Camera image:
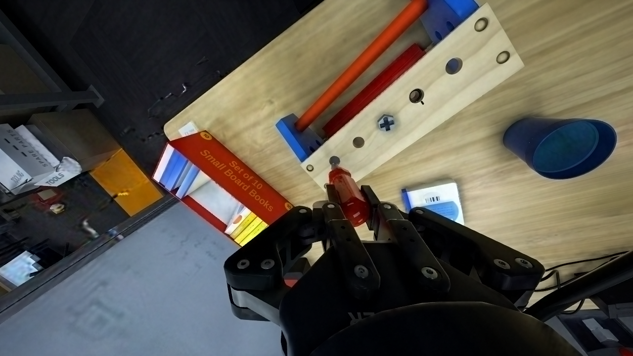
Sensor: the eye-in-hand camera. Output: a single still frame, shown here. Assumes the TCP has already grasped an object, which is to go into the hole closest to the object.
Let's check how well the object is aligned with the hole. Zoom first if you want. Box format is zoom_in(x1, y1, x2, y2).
zoom_in(290, 120, 390, 220)
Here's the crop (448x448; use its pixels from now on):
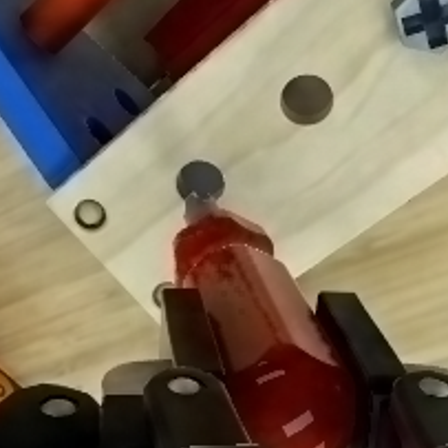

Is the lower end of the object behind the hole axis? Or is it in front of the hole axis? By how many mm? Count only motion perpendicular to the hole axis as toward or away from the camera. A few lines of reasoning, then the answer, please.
Leading end at (195, 198), hole at (200, 183)
Gap along the axis ≈ 5.7 mm
Pushed straight in, it lands at (197, 191)
Its miss has a component of 7.7 px away from the viewer
Scale that way ≈ 3.04 px/mm
Offset = 7.7 / 3.04 = 2.5 mm
Answer: 2.5 mm behind

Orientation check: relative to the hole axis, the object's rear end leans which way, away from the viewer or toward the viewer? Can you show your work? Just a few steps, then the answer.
Leading end at (195, 198)
50 mm back along its center line: (218, 254)
If it were straight, that would be at (168, 273)
The difference has a component of 31.7 px toward the viewer
At about 3.56 px/mm, that's 31.7 / 3.56 = 8.9 mm
Its rear end leans asin(8.9 / 50) = 10° that way, so its leading end points away from the viewer
Answer: Toward

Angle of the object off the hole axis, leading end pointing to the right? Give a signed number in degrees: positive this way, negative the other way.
-12
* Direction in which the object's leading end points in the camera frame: [-0.03, -0.34, 0.94]
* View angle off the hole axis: 23 degrees
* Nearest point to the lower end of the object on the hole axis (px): (197, 190)
